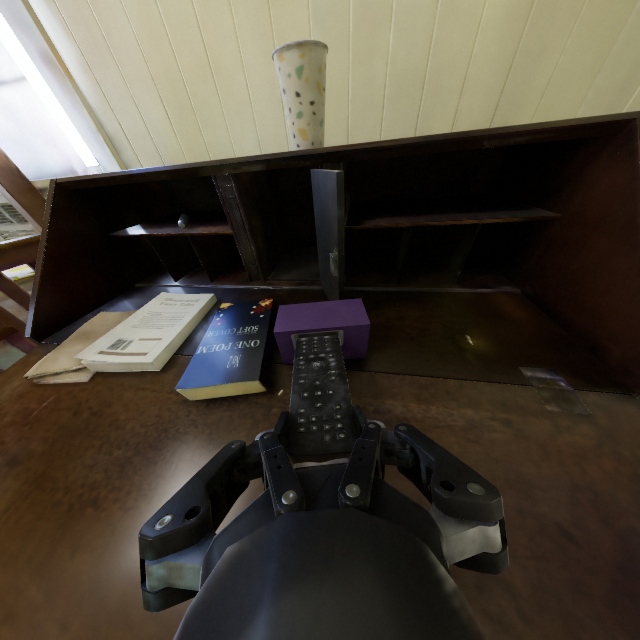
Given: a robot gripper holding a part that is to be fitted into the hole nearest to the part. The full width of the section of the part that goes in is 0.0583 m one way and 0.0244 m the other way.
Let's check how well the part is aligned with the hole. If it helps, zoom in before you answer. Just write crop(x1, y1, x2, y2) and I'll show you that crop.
crop(210, 270, 430, 490)
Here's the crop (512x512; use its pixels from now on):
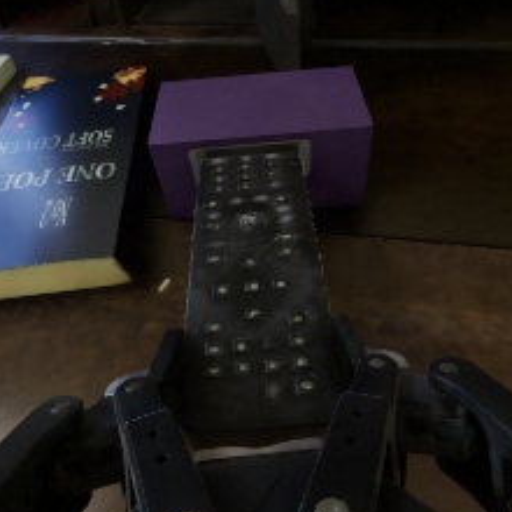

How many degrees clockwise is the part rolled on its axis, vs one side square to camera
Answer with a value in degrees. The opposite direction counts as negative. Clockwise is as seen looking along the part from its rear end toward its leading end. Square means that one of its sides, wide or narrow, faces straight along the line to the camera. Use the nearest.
-2

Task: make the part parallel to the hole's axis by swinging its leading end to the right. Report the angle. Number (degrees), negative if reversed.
0

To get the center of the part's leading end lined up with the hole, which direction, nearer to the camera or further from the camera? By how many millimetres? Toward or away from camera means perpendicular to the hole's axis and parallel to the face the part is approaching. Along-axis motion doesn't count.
2.5 mm further

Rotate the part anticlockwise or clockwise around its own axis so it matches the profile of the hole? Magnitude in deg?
1° anticlockwise

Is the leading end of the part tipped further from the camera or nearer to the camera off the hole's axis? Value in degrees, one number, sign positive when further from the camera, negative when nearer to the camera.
+4

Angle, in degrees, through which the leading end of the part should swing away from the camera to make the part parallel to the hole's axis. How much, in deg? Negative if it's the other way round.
-4
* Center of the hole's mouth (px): (251, 163)
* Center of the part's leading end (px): (251, 168)
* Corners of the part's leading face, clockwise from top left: (202, 158), (296, 150), (297, 178), (208, 185)
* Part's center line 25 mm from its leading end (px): (252, 199)
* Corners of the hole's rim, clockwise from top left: (195, 151), (303, 141), (303, 175), (203, 184)
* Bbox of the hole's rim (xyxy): [195, 141, 303, 184]
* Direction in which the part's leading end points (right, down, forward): [-0.04, -0.59, 0.80]
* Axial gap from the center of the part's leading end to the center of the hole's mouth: 6.0 mm
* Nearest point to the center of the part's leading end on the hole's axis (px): (251, 171)
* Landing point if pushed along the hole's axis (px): (250, 160)
